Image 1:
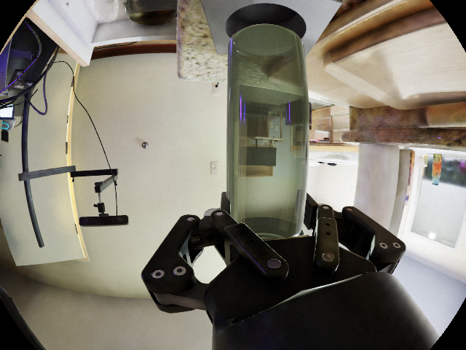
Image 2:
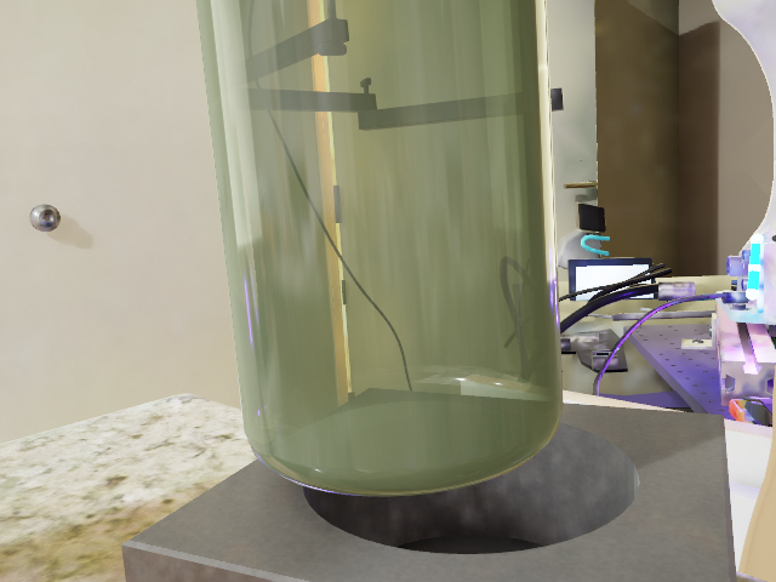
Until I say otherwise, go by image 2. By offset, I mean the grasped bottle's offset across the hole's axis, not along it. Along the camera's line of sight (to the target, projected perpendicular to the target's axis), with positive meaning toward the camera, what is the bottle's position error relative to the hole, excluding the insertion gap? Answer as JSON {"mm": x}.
{"mm": -4.5}
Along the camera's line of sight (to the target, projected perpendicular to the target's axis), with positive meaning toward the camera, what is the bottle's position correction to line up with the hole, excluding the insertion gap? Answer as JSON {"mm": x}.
{"mm": 4.5}
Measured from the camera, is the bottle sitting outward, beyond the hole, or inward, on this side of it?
Outward
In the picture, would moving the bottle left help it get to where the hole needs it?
No
